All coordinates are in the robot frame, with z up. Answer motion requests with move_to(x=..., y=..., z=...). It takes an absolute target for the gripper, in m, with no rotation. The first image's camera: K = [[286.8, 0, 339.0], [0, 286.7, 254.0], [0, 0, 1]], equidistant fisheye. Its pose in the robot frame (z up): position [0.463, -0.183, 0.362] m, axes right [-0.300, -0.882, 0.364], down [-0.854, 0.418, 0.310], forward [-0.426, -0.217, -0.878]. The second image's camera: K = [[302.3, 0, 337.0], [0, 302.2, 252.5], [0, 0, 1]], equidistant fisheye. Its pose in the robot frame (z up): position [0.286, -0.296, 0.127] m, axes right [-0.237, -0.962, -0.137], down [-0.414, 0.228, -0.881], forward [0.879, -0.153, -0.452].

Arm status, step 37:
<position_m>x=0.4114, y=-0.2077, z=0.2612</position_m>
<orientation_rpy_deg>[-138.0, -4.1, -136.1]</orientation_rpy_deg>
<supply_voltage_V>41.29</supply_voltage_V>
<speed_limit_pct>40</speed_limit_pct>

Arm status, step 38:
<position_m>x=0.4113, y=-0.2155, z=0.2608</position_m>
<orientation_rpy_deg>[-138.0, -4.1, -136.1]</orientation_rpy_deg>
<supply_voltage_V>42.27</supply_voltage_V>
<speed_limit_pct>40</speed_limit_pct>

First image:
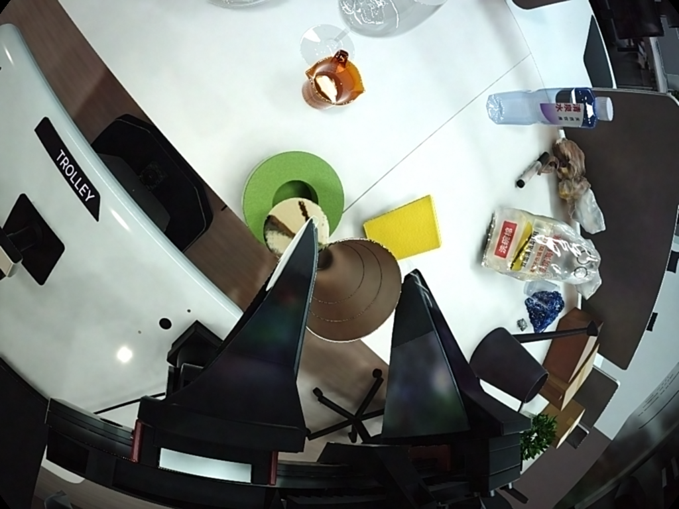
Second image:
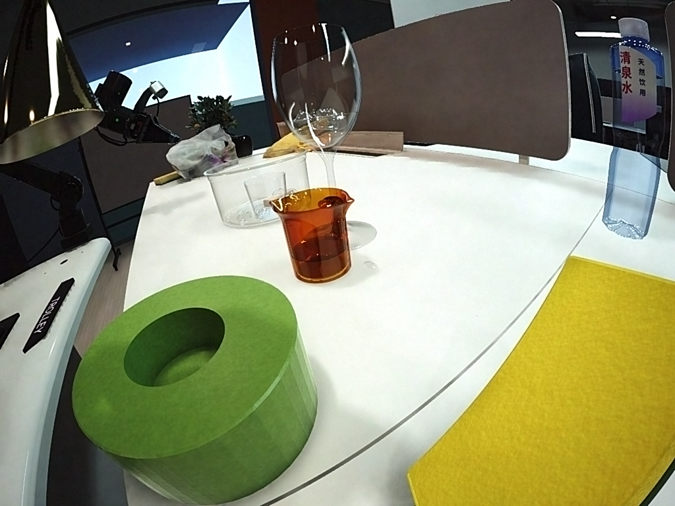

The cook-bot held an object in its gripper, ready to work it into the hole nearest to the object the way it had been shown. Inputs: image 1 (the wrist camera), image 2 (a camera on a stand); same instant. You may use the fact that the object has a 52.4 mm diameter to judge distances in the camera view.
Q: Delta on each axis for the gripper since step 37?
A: x=-0.0001, y=-0.0078, z=-0.0004

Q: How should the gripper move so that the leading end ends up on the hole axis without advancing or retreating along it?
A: move_to(x=0.4088, y=-0.2385, z=0.2608)

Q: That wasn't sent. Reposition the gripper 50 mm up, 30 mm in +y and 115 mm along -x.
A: move_to(x=0.2963, y=-0.1855, z=0.3108)
